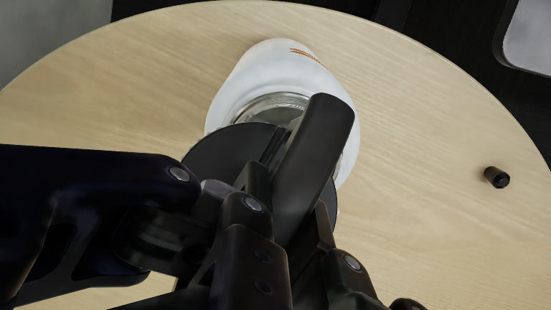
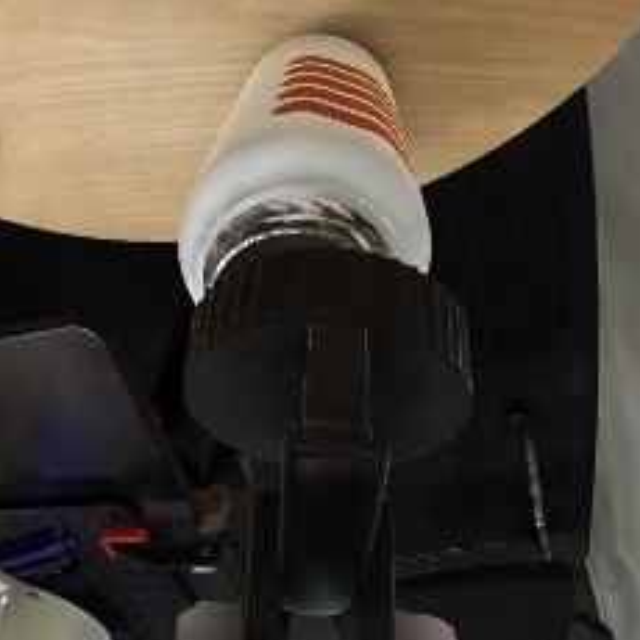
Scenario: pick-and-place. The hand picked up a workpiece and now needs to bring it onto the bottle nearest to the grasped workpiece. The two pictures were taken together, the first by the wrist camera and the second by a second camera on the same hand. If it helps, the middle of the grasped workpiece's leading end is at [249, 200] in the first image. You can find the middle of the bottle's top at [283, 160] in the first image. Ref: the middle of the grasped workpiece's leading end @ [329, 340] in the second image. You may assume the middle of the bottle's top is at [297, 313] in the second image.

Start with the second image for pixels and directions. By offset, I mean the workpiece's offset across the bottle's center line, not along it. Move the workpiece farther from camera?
Yes
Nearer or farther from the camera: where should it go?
farther
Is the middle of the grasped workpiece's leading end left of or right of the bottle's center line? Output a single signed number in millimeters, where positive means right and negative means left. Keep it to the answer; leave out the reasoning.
+9.3
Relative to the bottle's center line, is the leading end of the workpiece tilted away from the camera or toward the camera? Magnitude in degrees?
Toward, 17.6 degrees
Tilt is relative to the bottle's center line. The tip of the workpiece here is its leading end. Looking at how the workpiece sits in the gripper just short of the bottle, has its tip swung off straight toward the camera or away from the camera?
Its tip has swung 17.6° toward the camera.
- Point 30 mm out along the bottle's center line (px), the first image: [284, 182]
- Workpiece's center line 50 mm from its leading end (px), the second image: [320, 529]
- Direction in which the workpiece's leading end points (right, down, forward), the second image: [0.06, -0.78, 0.63]
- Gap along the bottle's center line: 32.3 mm
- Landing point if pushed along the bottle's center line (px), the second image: [331, 274]
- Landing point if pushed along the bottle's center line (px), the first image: [252, 174]
